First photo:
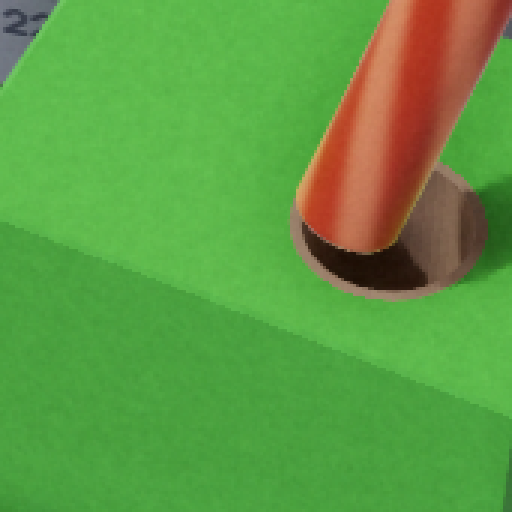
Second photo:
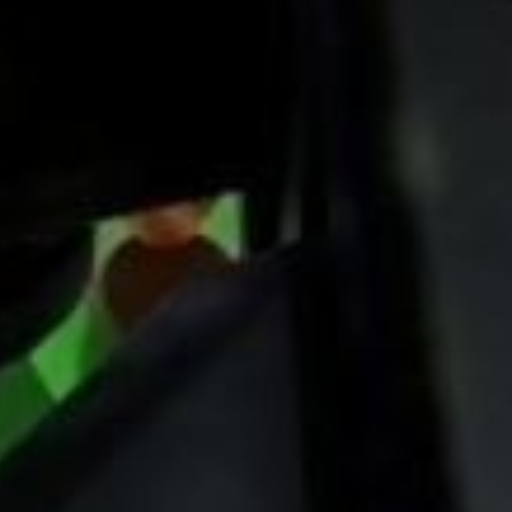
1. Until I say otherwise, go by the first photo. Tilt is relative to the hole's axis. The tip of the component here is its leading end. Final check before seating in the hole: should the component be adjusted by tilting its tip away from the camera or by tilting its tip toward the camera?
It should be adjusted by tilting its tip 13° away from the camera.

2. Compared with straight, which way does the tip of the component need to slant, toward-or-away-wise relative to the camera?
Away from the camera

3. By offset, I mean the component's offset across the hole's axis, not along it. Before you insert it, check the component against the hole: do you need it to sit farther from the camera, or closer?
Farther

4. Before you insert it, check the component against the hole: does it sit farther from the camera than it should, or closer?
Closer

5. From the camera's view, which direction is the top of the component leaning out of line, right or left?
Right

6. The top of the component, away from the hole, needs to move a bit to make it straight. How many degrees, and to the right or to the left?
18° to the left

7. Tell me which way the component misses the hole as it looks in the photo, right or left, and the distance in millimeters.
Left, 3.4 millimeters

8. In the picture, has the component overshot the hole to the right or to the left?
It has overshot to the left.
